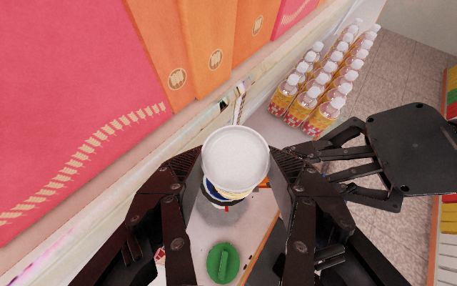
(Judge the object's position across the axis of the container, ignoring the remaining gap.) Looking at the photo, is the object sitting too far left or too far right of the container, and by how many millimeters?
Too far right, 11.6 mm
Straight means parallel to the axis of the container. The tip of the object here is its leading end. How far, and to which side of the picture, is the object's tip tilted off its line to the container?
4.9° to the right
